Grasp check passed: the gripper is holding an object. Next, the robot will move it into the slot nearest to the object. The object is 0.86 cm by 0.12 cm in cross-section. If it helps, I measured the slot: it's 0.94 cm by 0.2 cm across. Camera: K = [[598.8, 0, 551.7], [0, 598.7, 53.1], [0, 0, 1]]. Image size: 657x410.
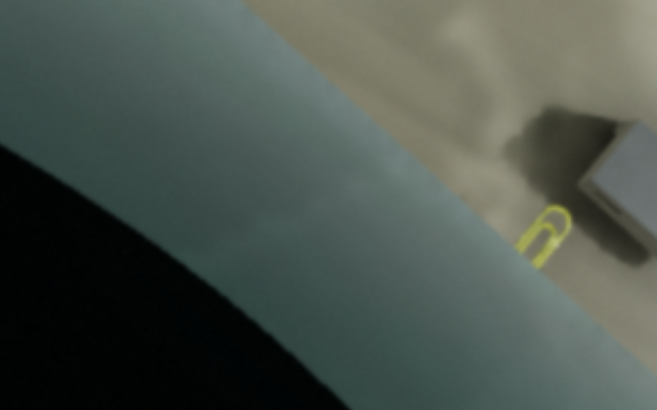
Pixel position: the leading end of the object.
(565, 209)

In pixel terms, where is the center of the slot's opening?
(607, 202)

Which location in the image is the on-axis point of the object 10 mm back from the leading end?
(541, 238)

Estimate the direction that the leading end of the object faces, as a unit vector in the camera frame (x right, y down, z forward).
[0.65, -0.72, 0.23]

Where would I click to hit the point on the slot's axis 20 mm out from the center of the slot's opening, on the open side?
(560, 263)

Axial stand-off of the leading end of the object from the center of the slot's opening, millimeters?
8 mm

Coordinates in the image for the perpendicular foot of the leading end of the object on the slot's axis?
(588, 227)

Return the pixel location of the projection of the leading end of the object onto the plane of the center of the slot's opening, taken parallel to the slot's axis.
(585, 185)

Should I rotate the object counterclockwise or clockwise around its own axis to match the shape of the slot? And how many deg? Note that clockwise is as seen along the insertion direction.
Hard to tell from this view: probably between 13 degrees clockwise and 21 degrees counterclockwise. A closer look or another angle would help.

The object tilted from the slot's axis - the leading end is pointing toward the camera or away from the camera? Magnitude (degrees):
6 degrees toward

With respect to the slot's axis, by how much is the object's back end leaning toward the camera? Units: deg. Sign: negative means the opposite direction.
-6

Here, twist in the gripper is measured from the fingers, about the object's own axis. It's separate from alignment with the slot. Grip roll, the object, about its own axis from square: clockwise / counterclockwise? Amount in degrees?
Unclear from this view: somewhere between 17 degrees clockwise and 17 degrees counterclockwise. A closer look or another angle would help.

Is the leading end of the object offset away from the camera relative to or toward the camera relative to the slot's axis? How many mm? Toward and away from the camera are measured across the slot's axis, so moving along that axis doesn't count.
Unclear from this view: probably between 7 mm toward and 5 mm away. I'd look again from closer, or from another side.
